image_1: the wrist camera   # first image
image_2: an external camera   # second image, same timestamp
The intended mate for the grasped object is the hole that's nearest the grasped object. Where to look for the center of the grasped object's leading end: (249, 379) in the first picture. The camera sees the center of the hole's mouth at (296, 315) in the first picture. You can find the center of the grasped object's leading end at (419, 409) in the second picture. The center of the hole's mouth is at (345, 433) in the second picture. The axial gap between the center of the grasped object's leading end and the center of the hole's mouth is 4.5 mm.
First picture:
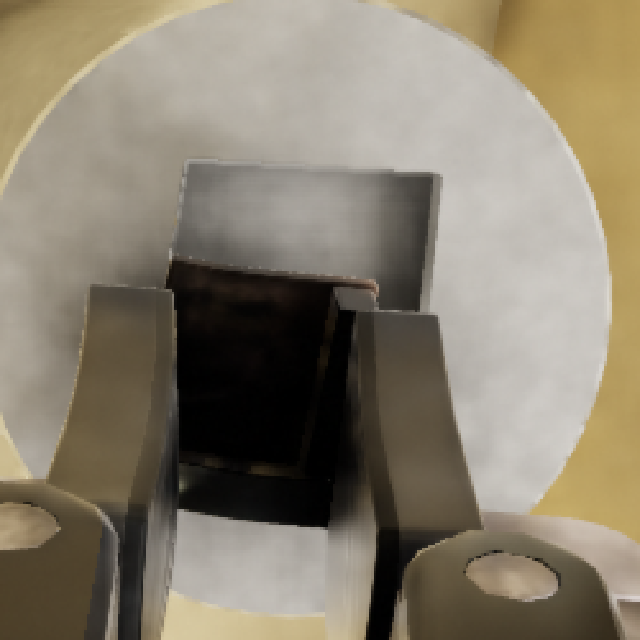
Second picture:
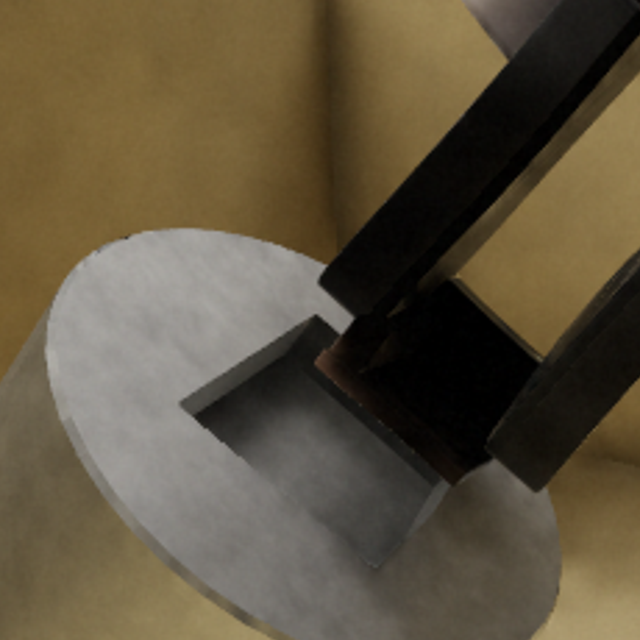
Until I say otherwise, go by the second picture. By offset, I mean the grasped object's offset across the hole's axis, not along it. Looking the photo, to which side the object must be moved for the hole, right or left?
Left
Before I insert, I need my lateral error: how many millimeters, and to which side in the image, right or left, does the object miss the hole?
3.8 mm, right
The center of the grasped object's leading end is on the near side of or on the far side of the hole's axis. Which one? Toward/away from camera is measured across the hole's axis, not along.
far side
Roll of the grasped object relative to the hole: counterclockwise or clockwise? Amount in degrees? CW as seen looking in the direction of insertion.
clockwise, 4.7 degrees
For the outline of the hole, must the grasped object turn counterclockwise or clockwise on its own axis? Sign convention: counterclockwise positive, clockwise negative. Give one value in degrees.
+4.7
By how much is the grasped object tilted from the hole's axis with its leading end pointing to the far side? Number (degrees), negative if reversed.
-12.4
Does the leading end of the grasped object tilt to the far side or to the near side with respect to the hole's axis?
near side
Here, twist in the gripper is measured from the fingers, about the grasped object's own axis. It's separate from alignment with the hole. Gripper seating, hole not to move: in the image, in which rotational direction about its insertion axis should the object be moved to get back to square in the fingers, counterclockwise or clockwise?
Counterclockwise
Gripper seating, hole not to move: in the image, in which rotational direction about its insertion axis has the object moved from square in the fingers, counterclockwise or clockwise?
Clockwise
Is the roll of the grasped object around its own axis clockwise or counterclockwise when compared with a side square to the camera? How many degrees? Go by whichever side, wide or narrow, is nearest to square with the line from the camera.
clockwise, 6.7 degrees
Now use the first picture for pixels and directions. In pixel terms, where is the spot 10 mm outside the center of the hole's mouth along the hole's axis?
(300, 334)
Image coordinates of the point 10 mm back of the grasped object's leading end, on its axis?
(252, 430)
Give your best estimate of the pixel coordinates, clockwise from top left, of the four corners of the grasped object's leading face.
(165, 246), (376, 279), (329, 504), (129, 476)
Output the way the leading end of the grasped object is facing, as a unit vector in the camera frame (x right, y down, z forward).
[-0.05, -0.40, 0.92]
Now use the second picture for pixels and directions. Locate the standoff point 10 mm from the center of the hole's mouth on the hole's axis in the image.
(404, 366)
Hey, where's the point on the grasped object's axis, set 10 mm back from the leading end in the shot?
(483, 336)
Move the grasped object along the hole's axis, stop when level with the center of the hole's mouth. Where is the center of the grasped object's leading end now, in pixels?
(394, 438)
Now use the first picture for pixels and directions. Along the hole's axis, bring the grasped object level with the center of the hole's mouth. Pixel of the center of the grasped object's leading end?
(249, 369)
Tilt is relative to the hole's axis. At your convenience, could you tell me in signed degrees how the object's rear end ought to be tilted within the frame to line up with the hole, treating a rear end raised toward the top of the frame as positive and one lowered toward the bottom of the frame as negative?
+12.4°
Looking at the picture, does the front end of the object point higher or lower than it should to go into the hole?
higher
